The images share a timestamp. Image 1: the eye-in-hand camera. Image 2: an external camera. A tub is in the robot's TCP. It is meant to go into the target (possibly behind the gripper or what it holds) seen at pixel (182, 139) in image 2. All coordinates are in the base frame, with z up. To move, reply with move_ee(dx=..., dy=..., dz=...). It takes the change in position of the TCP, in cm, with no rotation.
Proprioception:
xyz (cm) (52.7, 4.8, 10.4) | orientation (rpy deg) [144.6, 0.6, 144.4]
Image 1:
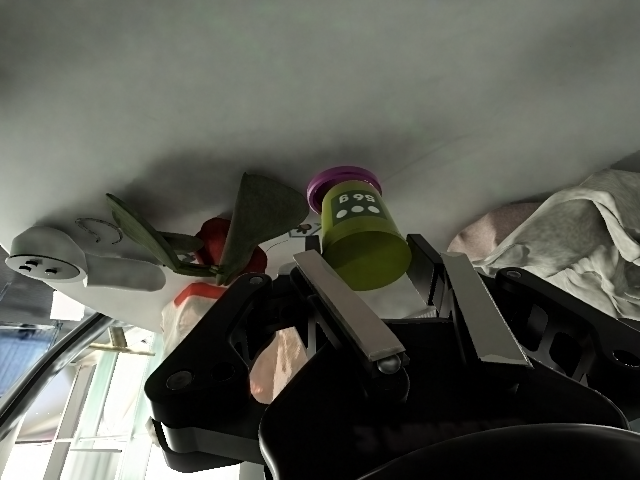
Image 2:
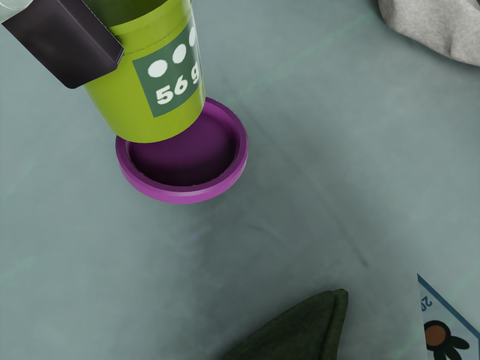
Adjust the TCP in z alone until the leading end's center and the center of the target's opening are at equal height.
move_ee(dx=0.0, dy=0.0, dz=-1.2)
